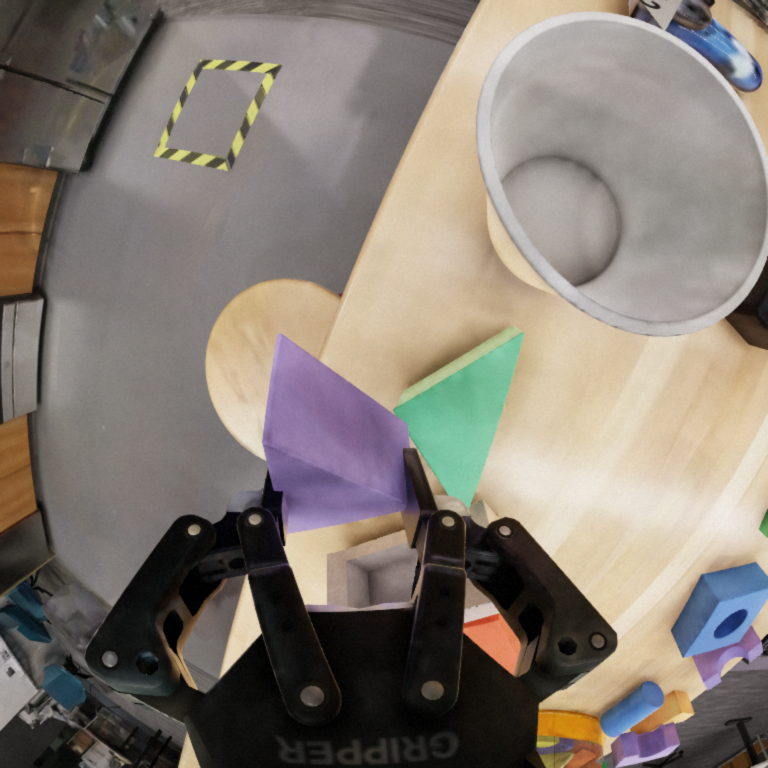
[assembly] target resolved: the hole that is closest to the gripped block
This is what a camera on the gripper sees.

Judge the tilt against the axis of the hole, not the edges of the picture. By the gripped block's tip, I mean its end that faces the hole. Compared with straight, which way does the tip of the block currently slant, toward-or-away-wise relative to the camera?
Away from the camera
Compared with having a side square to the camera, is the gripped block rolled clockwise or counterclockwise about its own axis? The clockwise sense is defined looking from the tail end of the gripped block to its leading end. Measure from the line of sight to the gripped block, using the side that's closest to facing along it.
Counterclockwise
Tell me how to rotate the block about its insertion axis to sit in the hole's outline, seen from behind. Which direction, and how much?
Counterclockwise, 9 degrees
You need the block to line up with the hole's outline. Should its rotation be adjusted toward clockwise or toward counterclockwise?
It should be adjusted toward counterclockwise.
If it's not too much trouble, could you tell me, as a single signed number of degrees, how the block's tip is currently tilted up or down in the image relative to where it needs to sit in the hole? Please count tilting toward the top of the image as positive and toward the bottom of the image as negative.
+11°
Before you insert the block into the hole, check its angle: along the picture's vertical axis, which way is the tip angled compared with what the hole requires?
Up
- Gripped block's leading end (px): (342, 484)
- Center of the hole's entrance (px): (398, 574)
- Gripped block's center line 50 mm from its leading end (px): (256, 448)
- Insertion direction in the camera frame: [0.53, 0.62, 0.58]
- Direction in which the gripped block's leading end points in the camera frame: [0.57, 0.44, 0.69]
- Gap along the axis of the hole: 75 mm
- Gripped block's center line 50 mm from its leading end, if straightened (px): (265, 423)
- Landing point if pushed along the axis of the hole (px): (419, 539)
